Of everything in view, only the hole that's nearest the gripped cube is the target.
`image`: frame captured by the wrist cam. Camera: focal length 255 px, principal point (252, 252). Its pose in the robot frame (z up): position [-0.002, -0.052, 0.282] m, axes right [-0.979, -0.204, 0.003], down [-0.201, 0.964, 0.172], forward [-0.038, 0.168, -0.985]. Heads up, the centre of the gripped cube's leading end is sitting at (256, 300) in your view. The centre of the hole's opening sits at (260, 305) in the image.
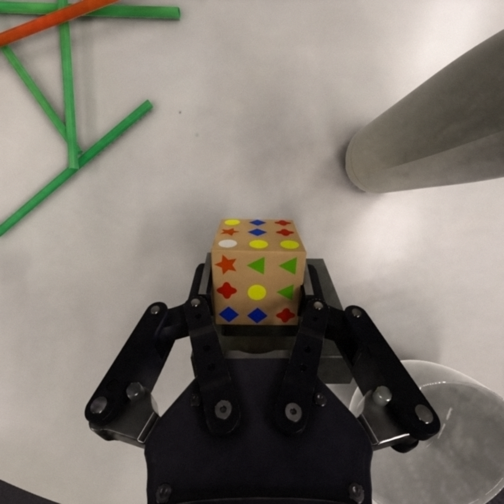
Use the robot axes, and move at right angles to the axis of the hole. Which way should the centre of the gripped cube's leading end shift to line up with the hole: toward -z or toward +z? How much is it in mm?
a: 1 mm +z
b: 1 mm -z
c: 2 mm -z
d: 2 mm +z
c
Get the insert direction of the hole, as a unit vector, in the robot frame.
[-0.17, 0.89, -0.43]
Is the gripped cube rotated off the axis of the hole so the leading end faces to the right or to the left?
right
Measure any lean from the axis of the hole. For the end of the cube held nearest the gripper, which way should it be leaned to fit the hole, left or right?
right
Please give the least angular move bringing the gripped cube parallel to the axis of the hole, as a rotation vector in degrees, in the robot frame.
[-9, -2, -1]
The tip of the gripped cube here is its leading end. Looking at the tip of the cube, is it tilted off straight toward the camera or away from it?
Toward
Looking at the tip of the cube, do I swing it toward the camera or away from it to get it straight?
Away
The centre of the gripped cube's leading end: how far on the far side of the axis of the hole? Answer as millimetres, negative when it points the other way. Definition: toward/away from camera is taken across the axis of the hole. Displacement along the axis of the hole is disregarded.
-3
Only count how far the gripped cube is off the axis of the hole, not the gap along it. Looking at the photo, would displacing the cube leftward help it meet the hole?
No
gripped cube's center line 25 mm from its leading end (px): (256, 271)
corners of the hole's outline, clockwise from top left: (226, 280), (291, 280), (302, 336), (220, 336)
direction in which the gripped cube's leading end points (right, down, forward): [0.00, 0.89, 0.45]
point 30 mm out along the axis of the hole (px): (261, 275)
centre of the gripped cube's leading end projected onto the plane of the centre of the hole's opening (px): (256, 307)
